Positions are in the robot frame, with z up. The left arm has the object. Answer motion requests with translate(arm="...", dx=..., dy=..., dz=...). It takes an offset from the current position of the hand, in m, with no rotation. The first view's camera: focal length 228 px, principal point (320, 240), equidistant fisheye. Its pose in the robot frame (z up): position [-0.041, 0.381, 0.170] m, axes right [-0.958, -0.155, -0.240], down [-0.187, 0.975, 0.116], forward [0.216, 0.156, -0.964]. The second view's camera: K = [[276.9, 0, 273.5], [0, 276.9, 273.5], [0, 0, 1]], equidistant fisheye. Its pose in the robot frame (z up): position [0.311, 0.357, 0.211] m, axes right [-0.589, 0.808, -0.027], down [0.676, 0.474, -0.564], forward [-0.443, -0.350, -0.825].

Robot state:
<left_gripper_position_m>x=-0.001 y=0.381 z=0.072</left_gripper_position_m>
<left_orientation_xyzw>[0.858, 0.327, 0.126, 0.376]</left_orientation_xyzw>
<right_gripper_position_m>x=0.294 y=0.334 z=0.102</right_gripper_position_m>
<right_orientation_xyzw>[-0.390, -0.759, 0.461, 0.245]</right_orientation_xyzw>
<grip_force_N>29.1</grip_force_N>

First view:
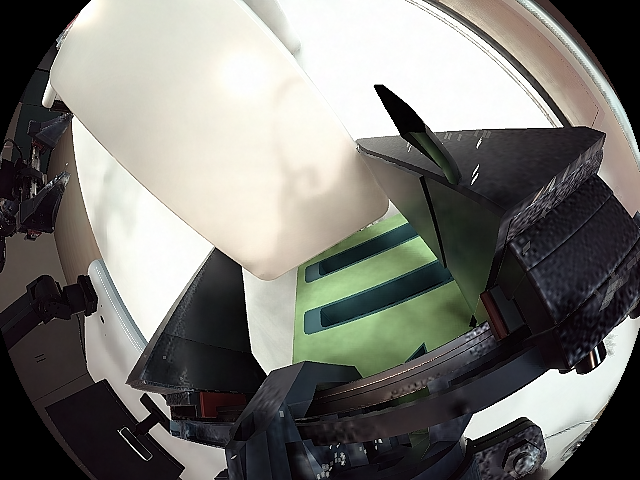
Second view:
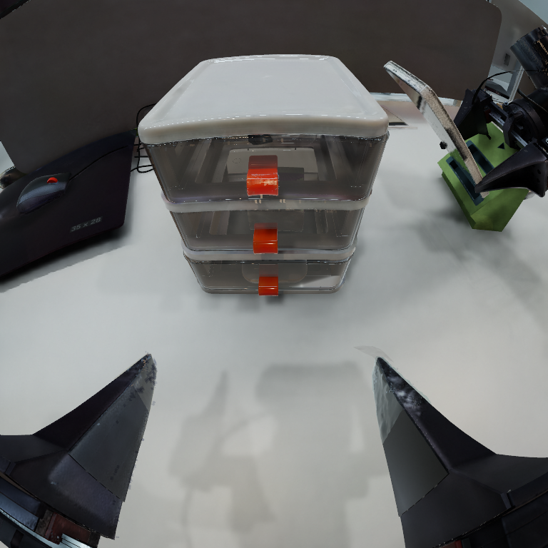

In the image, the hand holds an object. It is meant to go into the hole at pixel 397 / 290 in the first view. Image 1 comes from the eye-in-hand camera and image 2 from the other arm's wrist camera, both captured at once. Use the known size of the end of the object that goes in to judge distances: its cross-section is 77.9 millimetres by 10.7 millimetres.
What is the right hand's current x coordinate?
0.294 m

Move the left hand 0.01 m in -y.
translate(arm="left", dx=0.000, dy=-0.010, dz=0.000)

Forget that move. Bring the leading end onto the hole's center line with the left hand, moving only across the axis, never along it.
translate(arm="left", dx=-0.029, dy=-0.003, dz=0.021)
